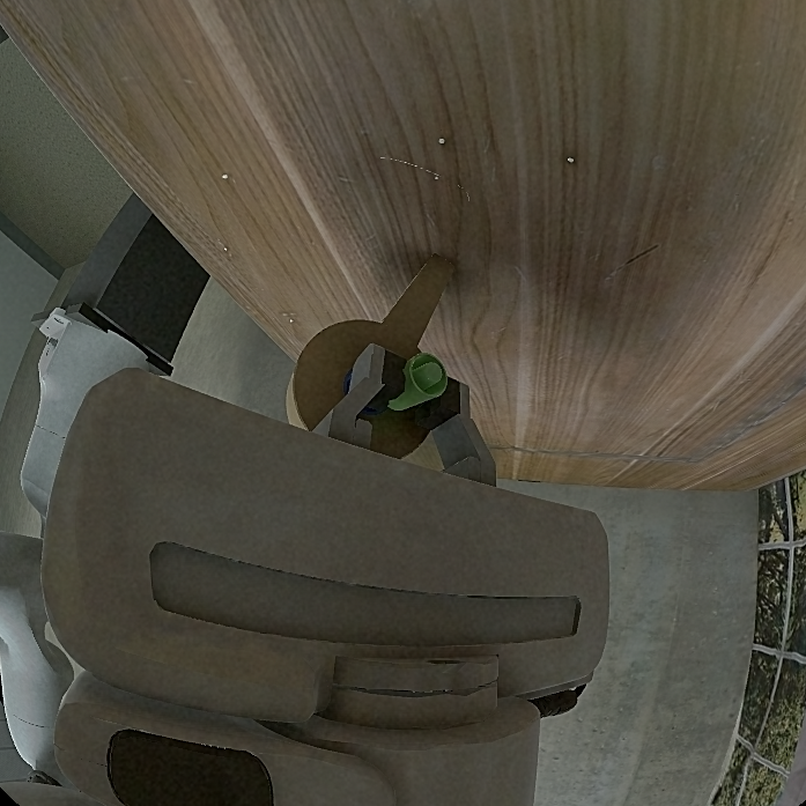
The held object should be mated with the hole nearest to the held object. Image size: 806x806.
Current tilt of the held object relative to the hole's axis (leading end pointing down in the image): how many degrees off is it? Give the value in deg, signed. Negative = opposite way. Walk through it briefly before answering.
Leading end at (395,392)
20 mm back along its center line: (423,377)
If it were straight, that would be at (415,377)
The difference has a component of 1.6 px up in the image
At about 2.52 px/mm, that's 1.6 / 2.52 = 0.6 mm
Its tail end leans asin(0.6 / 20) = 2° that way, so its leading end points down in the image
Answer: 2
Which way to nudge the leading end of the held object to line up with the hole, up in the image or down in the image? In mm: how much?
Up, 2.4 mm
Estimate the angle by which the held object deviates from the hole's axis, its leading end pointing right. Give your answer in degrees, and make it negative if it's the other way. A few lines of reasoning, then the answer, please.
Leading end at (395,392)
20 mm back along its center line: (423,377)
If it were straight, that would be at (415,377)
The difference has a component of 8.4 px right
At about 2.45 px/mm, that's 8.4 / 2.45 = 3.4 mm
Its tail end leans asin(3.4 / 20) = 10° that way, so its leading end points left
Answer: -10
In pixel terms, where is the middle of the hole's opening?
(369,388)
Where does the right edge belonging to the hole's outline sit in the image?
(391,391)
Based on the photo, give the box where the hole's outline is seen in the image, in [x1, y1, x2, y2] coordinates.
[346, 366, 391, 411]
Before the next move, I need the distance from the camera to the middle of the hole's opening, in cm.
16.8 cm
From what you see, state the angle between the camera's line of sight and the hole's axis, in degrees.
24°
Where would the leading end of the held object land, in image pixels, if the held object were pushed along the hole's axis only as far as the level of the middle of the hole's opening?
(390,396)
